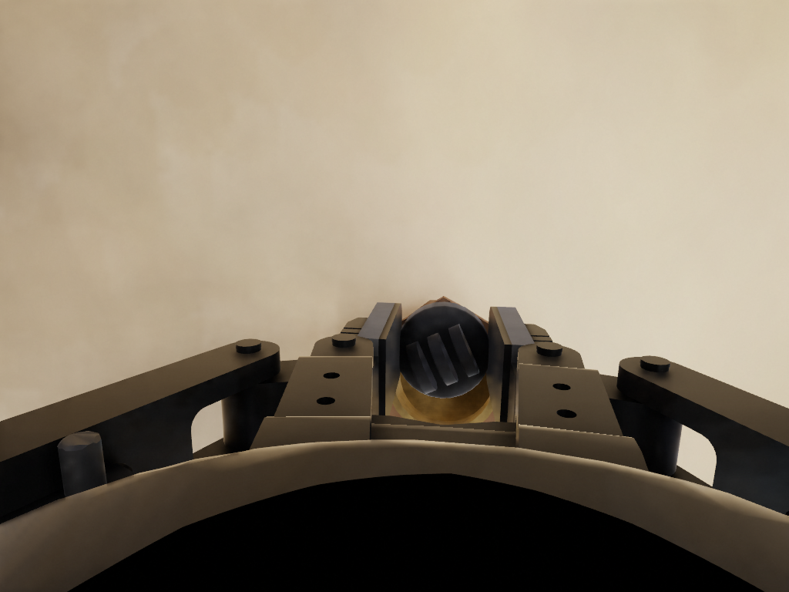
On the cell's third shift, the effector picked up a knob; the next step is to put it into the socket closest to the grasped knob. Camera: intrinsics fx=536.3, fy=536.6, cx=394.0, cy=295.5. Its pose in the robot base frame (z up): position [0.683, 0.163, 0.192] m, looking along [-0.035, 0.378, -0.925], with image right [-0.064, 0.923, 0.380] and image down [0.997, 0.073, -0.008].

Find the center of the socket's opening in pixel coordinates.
(442, 377)

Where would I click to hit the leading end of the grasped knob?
(443, 345)

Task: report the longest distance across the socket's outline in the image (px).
103 px

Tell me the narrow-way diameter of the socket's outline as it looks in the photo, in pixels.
100 px

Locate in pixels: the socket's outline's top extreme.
(442, 326)

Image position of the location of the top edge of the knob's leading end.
(442, 300)

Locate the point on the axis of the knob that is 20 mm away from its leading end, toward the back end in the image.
(442, 365)

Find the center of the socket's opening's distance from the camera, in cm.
16.5 cm

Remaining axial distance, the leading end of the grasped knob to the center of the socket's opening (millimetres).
Hard to tell when looking along the axis: roughly 0 to 18 mm. A look from the side would help.

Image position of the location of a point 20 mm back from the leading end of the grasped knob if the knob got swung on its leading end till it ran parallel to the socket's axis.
(435, 349)

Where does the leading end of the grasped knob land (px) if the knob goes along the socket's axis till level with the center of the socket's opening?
(444, 345)

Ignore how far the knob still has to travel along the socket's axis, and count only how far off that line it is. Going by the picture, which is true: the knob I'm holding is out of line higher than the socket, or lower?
higher

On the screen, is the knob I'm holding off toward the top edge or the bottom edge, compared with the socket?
top

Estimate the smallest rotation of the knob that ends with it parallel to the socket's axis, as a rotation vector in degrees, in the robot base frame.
[6, -10, -7]

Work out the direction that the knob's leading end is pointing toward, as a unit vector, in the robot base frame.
[-0.21, 0.45, -0.87]

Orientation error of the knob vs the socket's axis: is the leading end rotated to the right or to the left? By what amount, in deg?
left, 5°

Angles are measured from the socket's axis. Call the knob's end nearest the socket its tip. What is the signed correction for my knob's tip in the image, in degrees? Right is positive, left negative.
5°

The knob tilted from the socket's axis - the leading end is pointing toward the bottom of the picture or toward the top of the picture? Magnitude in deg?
up, 12°

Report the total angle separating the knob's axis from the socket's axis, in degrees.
13°
